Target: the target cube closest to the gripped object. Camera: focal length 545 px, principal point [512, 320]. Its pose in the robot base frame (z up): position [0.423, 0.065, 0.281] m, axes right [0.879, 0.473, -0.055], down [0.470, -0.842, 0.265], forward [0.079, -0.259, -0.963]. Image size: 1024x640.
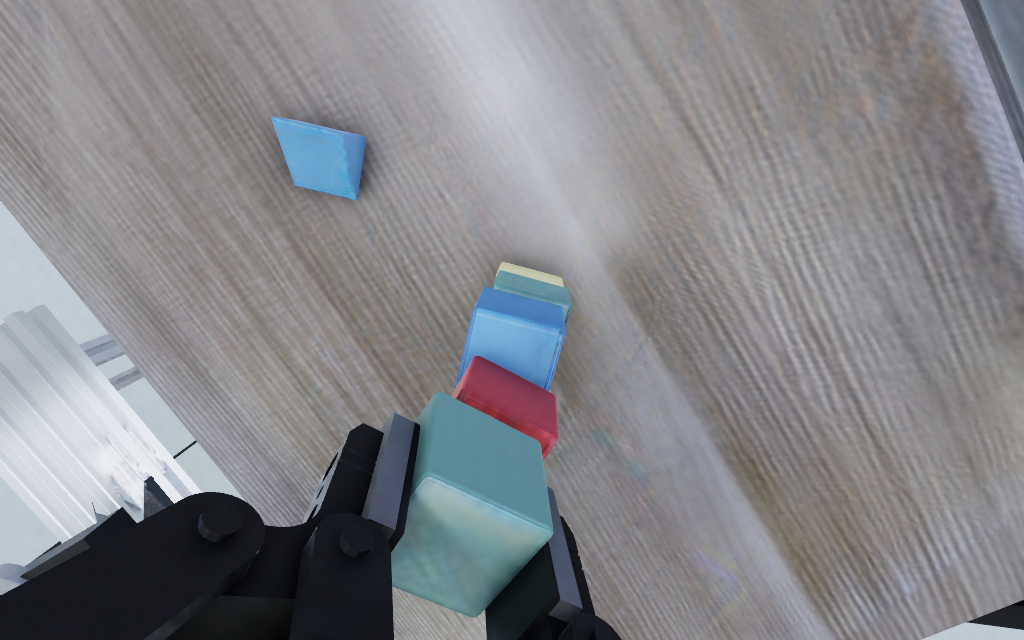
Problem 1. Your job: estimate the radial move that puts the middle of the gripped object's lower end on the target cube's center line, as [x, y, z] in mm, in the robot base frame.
[7.8, -3.3, 0.0]
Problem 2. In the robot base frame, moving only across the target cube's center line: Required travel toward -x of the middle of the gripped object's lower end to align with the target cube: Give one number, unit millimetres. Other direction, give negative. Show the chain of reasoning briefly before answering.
Move to the right ≈ 6.7 mm, along [0.97, 0.26, 0.00]
Move away from the viewer ≈ 5.3 mm, along [0.26, -0.97, 0.00]
x: 6.7 × 0.97 + 5.3 × 0.26 = 7.9 mm
Final answer: -7.9
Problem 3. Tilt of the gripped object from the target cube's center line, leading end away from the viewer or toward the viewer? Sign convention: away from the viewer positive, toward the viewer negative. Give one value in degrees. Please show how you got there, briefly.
If it were straight, the gripped object would be seen about 31° from end-on
It's seen about 40° from end-on
Its rear end leans 40 - 31 = 9° away from the viewer, so its leading end points toward the viewer
Final answer: -9
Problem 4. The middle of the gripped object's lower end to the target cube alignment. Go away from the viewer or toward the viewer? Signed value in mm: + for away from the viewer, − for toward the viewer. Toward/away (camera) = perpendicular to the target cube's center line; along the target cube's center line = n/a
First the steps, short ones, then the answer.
Leading end at [459, 458], target cube at [486, 457]
Gap along the axis ≈ 12.7 mm
Pushed straight on, it lands at [466, 434]
Its miss has a component of 17.5 px toward the viewer
Scale that way ≈ 3.33 px/mm
Offset = 17.5 / 3.33 = 5.3 mm
Final answer: 5.3
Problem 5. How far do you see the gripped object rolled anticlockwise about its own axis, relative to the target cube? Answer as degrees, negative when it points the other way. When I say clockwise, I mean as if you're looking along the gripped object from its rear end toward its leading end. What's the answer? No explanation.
-5
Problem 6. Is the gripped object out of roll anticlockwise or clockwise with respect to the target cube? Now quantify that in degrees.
clockwise, 5°
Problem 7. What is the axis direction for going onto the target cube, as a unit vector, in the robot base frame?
[0.00, 0.00, -1.00]
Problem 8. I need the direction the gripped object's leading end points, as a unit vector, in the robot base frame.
[-0.16, 0.11, -0.98]
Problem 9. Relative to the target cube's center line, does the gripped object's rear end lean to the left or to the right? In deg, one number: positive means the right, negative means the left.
7
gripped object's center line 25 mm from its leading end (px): [451, 538]
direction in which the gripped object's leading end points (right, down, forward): [-0.03, -0.43, 0.90]
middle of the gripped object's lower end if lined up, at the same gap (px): [480, 482]
